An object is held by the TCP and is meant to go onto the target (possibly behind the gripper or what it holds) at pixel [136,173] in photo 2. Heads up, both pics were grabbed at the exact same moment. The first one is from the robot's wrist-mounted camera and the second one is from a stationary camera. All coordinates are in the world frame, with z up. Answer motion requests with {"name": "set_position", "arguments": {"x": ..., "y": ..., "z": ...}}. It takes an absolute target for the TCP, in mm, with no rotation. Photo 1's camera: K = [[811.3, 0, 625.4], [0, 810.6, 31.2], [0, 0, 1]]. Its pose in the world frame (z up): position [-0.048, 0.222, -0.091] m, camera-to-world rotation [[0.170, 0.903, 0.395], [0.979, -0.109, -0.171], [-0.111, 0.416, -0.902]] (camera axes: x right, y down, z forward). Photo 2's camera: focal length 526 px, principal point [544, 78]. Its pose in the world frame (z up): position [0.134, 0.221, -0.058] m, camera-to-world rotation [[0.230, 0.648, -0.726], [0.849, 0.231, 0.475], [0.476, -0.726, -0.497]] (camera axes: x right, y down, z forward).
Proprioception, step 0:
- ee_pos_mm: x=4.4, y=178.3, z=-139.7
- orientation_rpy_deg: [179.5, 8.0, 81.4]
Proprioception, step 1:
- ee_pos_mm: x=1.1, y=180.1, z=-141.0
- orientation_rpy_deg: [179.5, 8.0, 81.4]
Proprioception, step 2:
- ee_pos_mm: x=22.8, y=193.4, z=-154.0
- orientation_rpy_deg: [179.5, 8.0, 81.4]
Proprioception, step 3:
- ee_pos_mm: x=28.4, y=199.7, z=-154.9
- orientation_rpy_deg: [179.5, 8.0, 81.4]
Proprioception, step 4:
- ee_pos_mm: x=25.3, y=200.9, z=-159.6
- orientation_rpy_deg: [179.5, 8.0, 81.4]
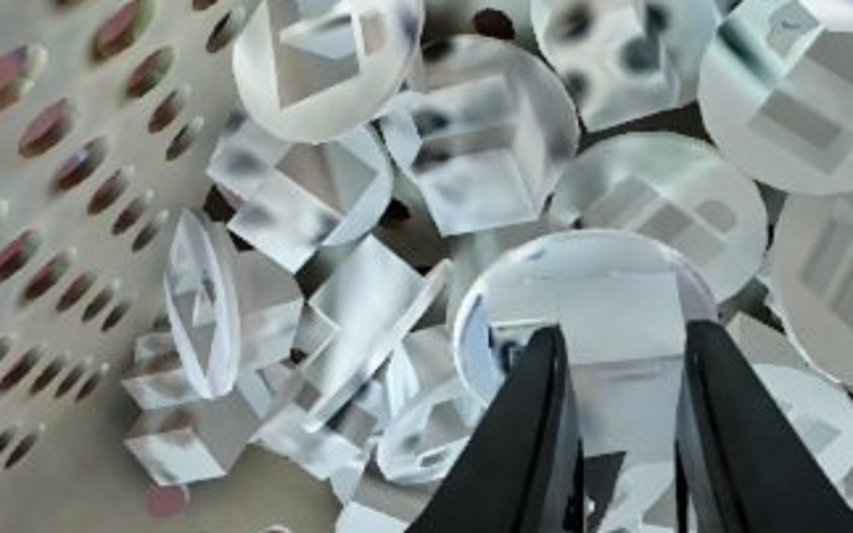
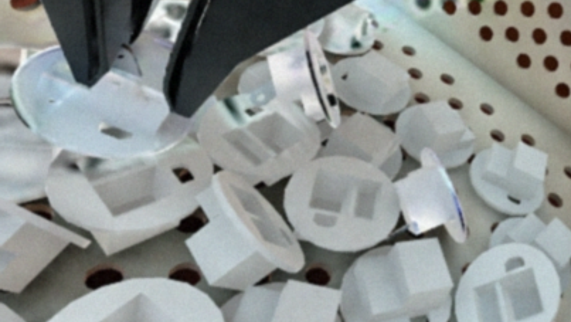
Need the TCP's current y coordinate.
200.9
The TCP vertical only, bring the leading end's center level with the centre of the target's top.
{"name": "set_position", "arguments": {"x": 25.3, "y": 200.9, "z": -180.8}}
